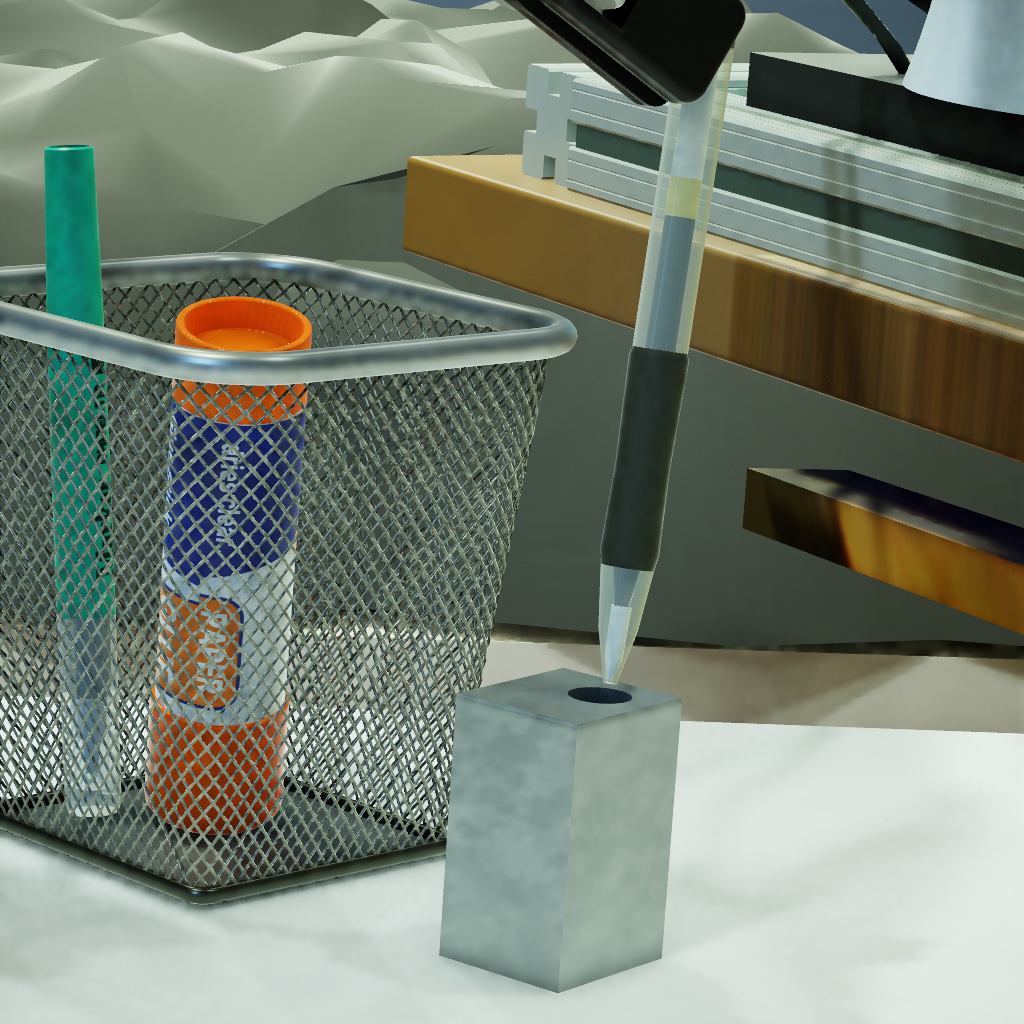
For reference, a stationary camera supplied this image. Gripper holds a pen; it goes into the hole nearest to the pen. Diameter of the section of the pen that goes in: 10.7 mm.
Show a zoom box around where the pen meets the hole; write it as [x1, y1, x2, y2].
[480, 500, 740, 760]
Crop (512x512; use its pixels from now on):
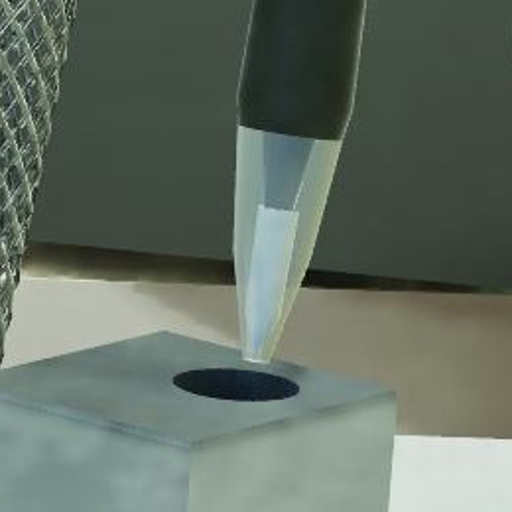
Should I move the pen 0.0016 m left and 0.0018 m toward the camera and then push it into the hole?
No. Tilt the pen's top 4.3° left and 9.2° toward the camera, pivoting on its leading end. Then make that move, and push it straight in.
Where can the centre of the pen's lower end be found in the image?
(255, 360)
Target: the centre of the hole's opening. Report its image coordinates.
(236, 384)
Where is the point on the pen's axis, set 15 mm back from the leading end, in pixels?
(279, 201)
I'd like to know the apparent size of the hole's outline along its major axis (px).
129
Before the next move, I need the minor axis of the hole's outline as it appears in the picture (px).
32
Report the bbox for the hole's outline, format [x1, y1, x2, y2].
[171, 368, 300, 401]
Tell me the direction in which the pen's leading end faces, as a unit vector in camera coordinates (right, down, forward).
[-0.15, 0.99, 0.05]
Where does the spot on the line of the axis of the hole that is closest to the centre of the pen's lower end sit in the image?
(237, 364)
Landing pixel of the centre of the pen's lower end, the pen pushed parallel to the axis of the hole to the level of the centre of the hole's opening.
(254, 381)
